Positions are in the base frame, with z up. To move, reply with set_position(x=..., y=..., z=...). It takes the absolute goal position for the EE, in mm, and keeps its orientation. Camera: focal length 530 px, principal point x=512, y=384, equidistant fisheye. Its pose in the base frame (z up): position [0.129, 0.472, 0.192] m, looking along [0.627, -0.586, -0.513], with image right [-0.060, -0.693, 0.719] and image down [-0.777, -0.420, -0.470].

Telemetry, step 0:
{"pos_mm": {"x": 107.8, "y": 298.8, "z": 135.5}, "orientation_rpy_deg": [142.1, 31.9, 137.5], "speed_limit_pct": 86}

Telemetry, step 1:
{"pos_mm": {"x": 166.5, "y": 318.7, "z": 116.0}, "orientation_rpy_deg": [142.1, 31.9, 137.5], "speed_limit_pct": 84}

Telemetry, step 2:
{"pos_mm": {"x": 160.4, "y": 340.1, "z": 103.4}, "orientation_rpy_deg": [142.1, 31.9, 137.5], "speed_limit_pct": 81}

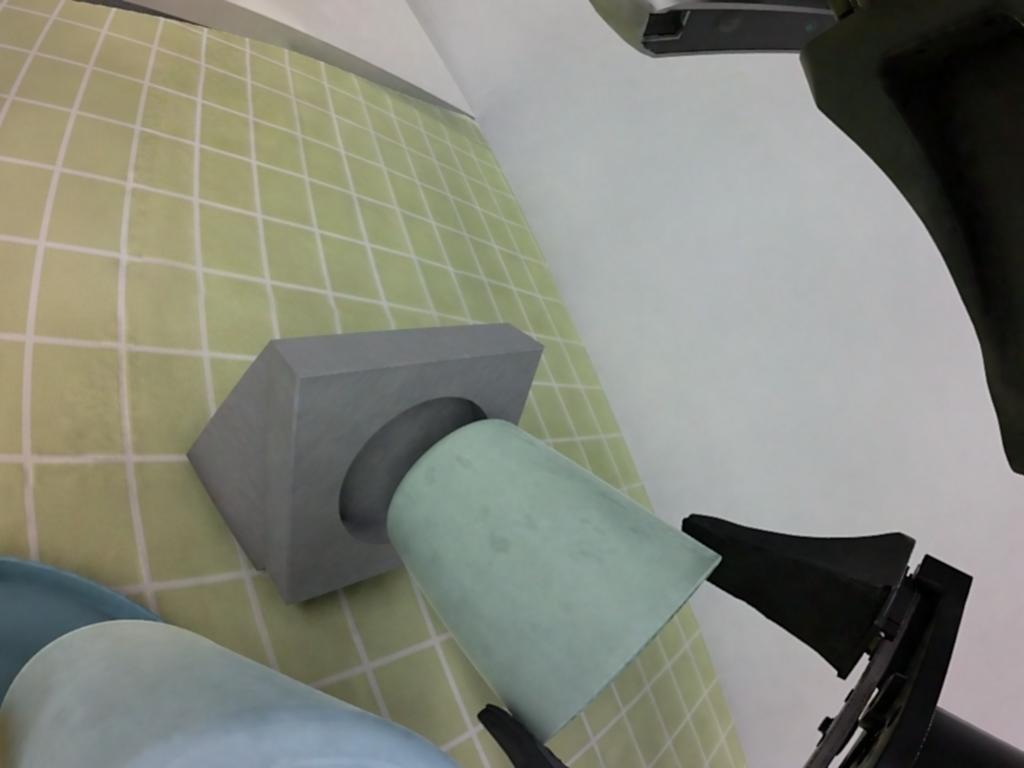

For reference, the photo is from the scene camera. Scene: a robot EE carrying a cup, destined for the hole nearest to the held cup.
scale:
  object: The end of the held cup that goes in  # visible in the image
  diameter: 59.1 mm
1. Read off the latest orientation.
[142.1, 31.9, 137.5]
